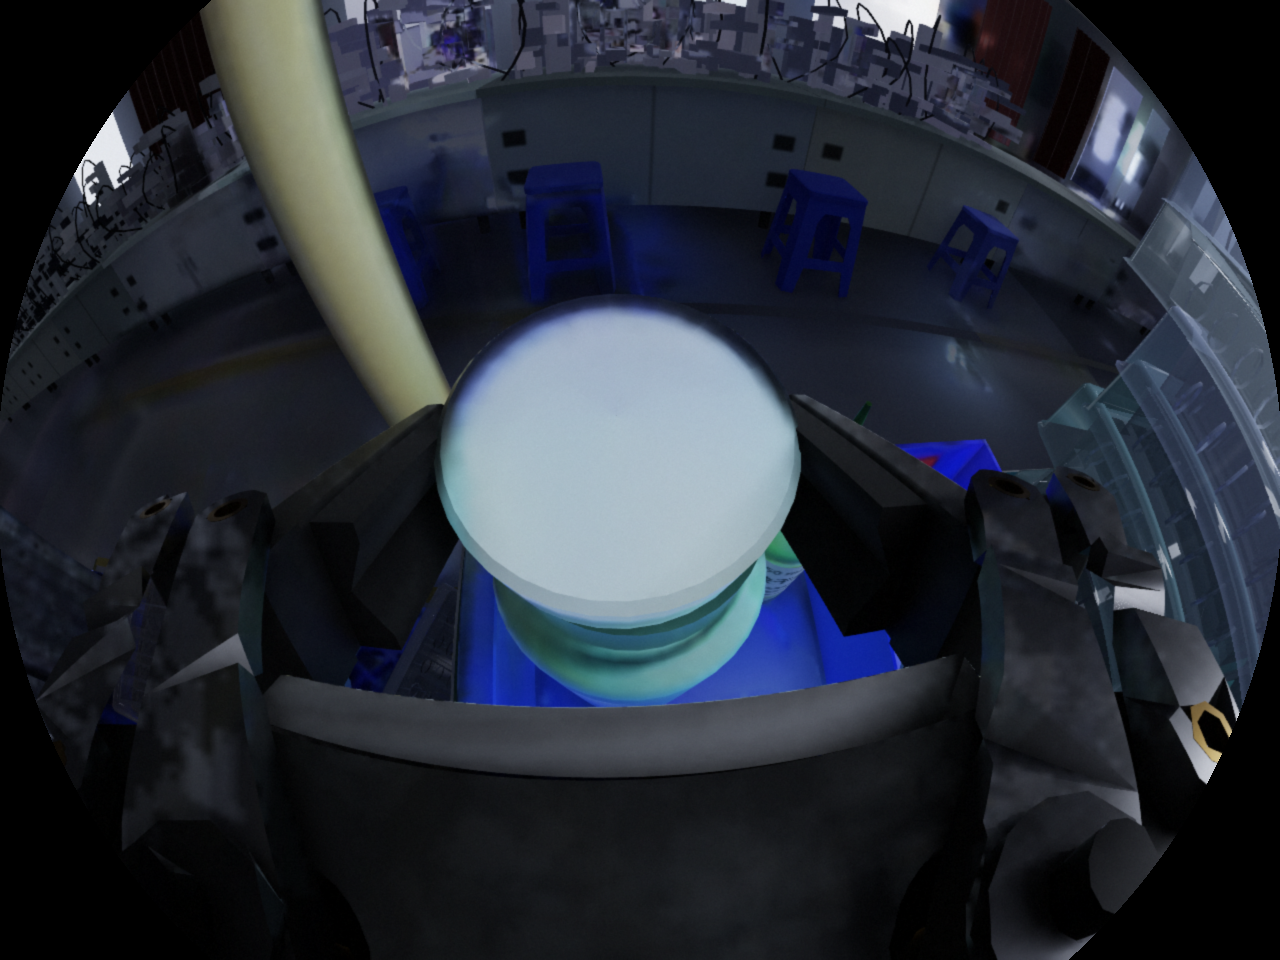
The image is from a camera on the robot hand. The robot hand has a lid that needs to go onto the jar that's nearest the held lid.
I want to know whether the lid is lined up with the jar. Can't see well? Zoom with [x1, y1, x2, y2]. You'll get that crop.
[320, 260, 840, 780]
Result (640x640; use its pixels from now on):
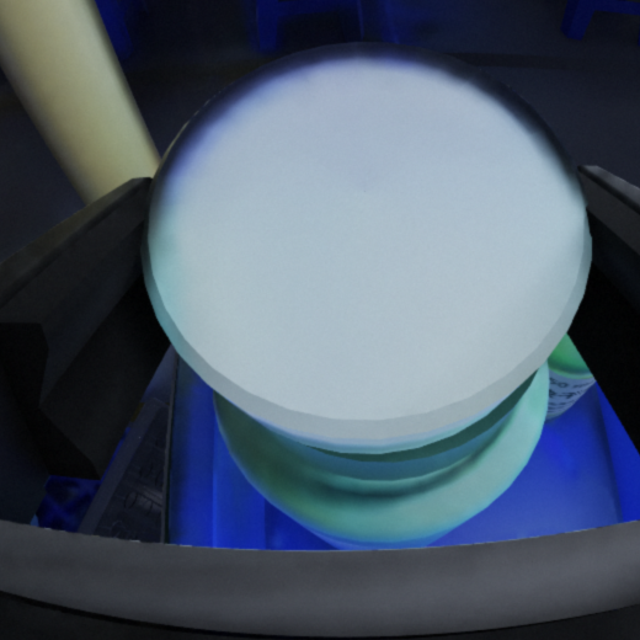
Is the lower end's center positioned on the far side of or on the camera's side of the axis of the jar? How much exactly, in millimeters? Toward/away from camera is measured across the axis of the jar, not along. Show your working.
Lower end at [366, 255], jar at [382, 290]
Gap along the axis ≈ 5.6 mm
Pushed straight on, it lands at [367, 272]
Its miss has a component of 18.2 px away from the camera
Scale that way ≈ 4.84 px/mm
Offset = 18.2 / 4.84 = 3.8 mm
Final answer: far side, 3.8 mm
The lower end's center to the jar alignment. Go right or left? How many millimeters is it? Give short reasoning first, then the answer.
Lower end at [366, 255], jar at [382, 290]
Gap along the axis ≈ 5.6 mm
Pushed straight on, it lands at [367, 272]
Its miss has a component of 14.8 px left
Scale that way ≈ 5.63 px/mm
Offset = 14.8 / 5.63 = 2.6 mm
Final answer: right, 2.6 mm
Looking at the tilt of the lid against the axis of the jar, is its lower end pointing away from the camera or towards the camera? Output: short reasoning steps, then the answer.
Lower end at [366, 255]
10 mm back along its center line: [365, 226]
If it were straight, that would be at [365, 219]
The difference has a component of 6.3 px towards the camera
At about 5.15 px/mm, that's 6.3 / 5.15 = 1.2 mm
Its top leans asin(1.2 / 10) = 7° that way, so its lower end points away from the camera
Final answer: away
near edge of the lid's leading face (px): [369, 454]
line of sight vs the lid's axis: 27°
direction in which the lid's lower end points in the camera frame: [-0.03, 0.42, 0.91]
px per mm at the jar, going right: 5.7
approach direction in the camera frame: [-0.02, 0.53, 0.85]
